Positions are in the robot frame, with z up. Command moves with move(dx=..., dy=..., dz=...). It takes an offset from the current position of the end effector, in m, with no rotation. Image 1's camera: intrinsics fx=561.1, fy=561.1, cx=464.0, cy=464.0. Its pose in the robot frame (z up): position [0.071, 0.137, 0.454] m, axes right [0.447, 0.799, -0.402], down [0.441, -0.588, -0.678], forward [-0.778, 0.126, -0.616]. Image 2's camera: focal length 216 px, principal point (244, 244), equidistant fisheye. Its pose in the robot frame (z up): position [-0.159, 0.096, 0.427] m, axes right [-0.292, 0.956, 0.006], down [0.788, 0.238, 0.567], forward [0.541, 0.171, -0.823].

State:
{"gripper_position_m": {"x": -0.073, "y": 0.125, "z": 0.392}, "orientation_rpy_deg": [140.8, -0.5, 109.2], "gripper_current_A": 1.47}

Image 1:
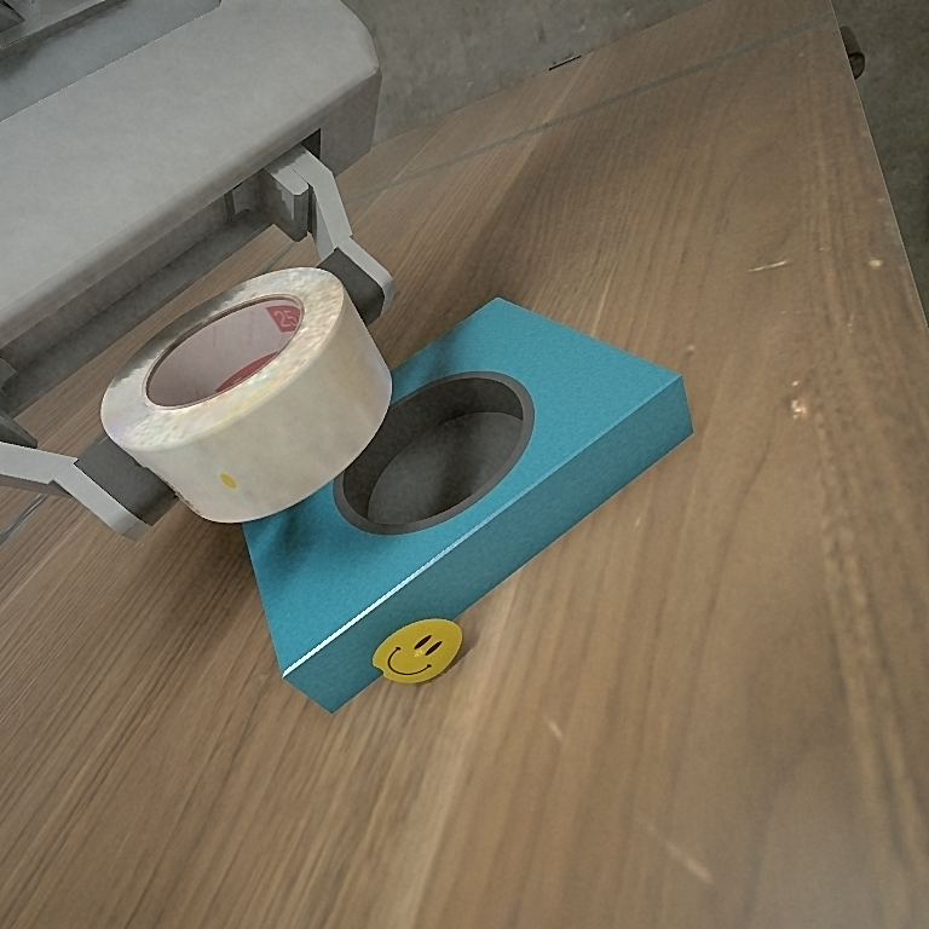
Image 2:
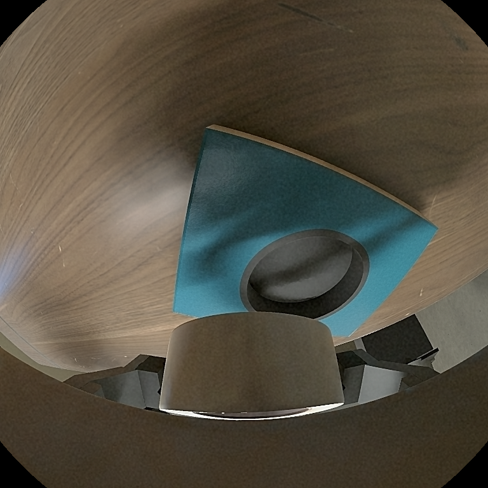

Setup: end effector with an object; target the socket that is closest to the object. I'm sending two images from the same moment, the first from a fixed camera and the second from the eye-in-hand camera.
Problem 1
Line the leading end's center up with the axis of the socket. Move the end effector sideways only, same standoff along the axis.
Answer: move(dx=-0.007, dy=0.033, dz=0.000)
